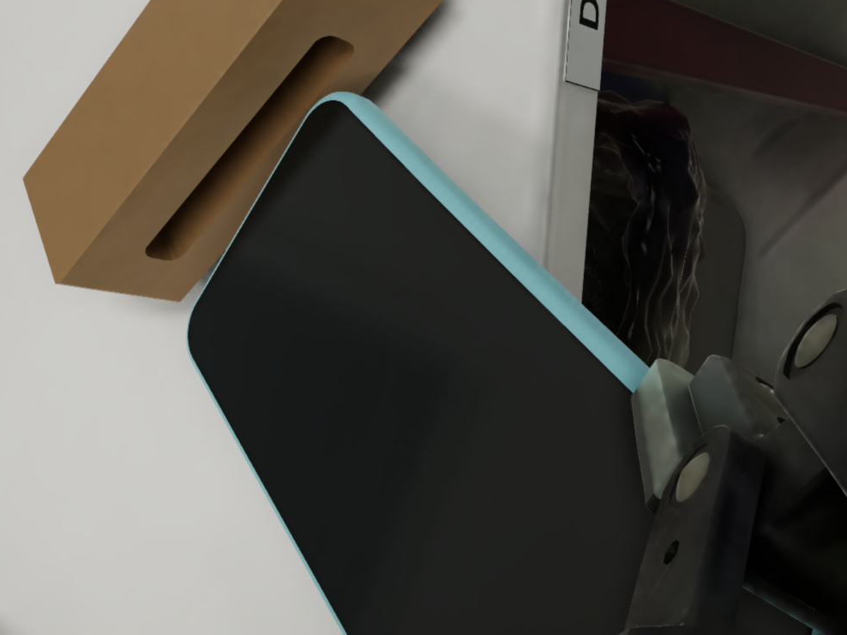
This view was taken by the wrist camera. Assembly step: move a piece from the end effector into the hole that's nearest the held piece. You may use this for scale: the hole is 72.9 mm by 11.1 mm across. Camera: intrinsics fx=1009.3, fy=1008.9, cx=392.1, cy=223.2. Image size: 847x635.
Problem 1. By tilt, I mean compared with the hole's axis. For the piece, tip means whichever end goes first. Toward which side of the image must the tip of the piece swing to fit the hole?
Right
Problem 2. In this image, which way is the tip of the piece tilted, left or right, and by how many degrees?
Left, 7 degrees
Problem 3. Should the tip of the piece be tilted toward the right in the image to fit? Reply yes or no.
yes
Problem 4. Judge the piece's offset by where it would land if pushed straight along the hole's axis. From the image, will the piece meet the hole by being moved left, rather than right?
No
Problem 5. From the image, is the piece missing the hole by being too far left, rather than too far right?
Yes
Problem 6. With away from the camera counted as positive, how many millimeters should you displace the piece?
-2.7 mm
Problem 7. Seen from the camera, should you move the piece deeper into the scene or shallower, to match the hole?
Shallower
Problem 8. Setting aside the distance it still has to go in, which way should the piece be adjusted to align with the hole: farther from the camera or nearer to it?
Nearer
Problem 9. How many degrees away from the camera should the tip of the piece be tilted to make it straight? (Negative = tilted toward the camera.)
-12°
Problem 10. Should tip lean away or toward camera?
toward
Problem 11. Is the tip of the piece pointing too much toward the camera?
No
